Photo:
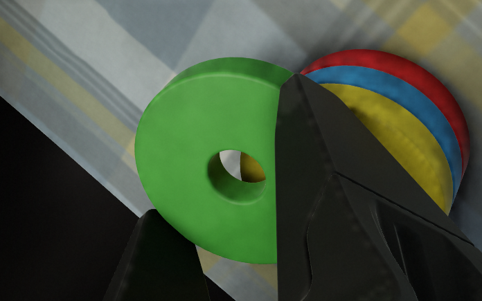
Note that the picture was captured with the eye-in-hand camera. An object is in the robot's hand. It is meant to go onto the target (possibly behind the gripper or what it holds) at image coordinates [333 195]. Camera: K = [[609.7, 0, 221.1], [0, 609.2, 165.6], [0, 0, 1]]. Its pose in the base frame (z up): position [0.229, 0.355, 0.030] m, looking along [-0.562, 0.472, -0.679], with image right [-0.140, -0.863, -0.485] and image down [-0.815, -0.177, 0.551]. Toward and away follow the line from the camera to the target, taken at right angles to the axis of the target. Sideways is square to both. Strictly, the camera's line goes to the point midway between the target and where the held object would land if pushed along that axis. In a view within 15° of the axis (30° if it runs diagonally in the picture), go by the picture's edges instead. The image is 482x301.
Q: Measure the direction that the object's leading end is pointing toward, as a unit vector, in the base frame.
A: [-0.06, 0.17, -0.98]
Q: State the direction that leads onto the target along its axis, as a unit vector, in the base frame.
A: [0.00, 0.00, -1.00]
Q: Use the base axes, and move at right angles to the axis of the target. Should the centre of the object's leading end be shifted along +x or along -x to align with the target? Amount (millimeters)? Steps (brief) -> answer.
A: Move right ≈ 18.8 mm, along [-0.53, -0.85, 0.00]
Move farther from the camera ≈ -0.8 mm, along [-0.85, 0.53, 0.00]
x: 18.8 × -0.53 + -0.8 × -0.85 = -9.3 mm
=> -x, 9.3 mm
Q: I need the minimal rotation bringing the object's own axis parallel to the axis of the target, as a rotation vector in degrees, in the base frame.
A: [-10, -4, 0]
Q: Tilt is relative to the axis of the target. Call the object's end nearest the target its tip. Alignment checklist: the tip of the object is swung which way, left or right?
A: left
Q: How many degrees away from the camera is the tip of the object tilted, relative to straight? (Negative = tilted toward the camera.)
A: 9°
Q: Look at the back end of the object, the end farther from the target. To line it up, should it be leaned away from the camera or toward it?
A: Away
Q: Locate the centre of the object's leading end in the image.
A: (247, 157)
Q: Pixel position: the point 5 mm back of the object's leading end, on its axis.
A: (240, 169)
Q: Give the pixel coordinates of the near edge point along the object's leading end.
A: (298, 73)
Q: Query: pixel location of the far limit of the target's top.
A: (288, 249)
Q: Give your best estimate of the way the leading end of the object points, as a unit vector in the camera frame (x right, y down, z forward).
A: [0.34, -0.52, 0.79]
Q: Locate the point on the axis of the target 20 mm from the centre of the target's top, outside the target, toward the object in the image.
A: (294, 259)
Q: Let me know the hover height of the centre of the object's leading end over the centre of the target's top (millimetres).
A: 4.6 mm
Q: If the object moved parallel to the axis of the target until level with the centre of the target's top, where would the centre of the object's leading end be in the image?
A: (257, 145)
